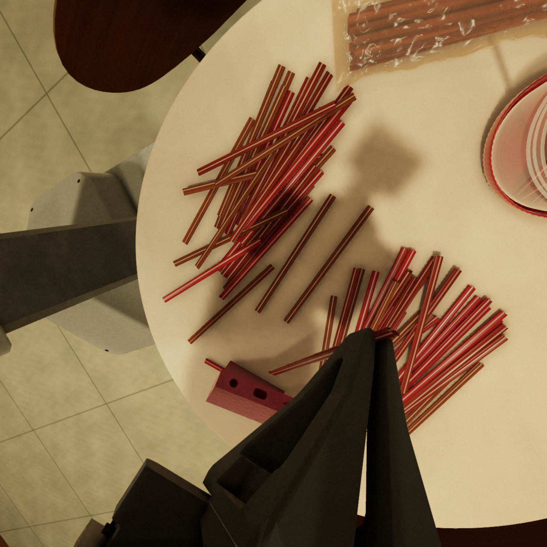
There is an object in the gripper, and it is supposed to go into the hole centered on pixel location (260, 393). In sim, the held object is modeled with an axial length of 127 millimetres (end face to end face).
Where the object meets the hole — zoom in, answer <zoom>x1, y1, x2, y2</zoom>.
<zoom>220, 340, 320, 440</zoom>
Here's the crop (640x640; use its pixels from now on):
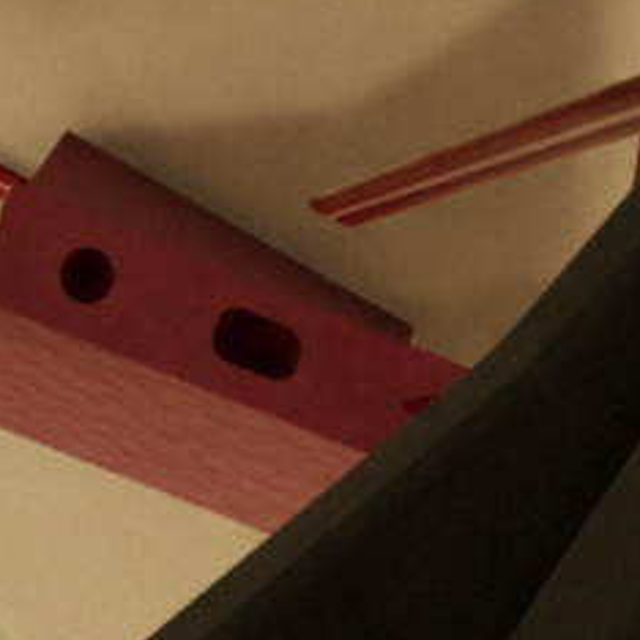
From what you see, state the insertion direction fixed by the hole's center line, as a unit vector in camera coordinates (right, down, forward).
[-0.30, 0.53, 0.79]
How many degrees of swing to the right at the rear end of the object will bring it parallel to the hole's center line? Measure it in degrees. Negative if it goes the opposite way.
-3
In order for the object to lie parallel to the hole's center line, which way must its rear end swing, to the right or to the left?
Left
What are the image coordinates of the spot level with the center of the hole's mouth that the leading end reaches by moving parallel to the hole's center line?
(278, 262)
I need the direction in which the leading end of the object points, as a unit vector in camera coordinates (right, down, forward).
[-0.34, 0.40, 0.85]
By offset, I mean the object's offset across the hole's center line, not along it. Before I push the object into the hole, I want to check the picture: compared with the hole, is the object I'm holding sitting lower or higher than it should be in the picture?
higher
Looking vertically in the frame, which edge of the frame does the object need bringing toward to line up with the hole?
The bottom edge
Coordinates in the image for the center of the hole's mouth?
(257, 344)
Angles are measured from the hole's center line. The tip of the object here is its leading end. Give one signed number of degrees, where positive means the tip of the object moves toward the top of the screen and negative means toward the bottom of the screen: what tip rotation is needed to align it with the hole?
-8
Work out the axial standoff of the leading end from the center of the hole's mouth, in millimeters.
23 mm
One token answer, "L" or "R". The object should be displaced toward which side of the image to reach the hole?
L
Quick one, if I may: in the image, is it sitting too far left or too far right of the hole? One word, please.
right
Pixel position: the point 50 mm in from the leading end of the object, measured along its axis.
(522, 145)
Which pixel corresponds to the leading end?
(333, 211)
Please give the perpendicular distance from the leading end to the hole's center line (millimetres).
10 mm
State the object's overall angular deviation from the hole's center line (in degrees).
9 degrees
